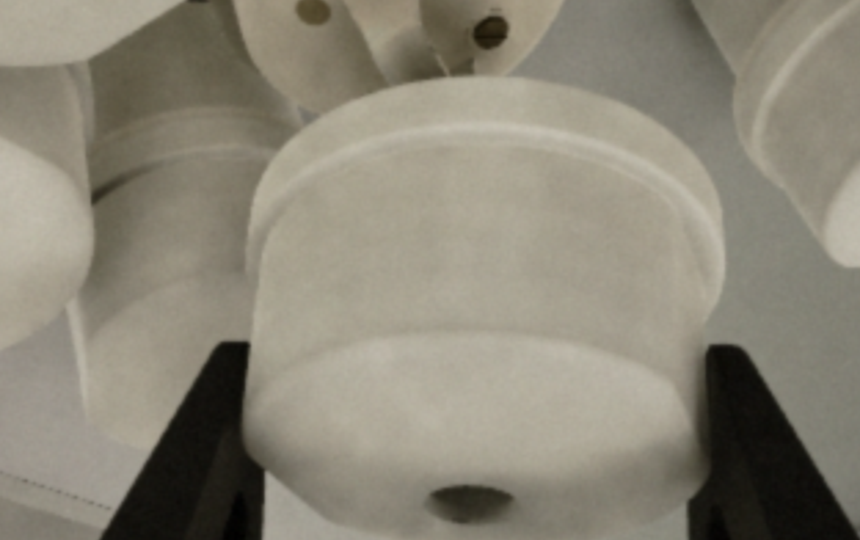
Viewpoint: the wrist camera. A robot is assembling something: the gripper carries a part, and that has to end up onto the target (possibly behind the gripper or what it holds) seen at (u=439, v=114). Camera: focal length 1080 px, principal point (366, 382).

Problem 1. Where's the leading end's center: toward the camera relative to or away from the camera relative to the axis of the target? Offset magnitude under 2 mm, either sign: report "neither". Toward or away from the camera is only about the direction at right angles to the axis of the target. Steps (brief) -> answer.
Leading end at (480, 245), target at (439, 114)
Gap along the axis ≈ 16.4 mm
Pushed straight on, it lands at (439, 140)
Its miss has a component of 23.8 px away from the camera
Scale that way ≈ 5.95 px/mm
Offset = 23.8 / 5.95 = 4.0 mm
So: Away
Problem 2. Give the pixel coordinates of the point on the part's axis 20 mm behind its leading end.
(475, 403)
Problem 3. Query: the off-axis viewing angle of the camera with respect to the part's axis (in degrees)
52 degrees
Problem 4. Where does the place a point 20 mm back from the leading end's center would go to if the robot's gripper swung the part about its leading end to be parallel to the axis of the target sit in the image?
(539, 394)
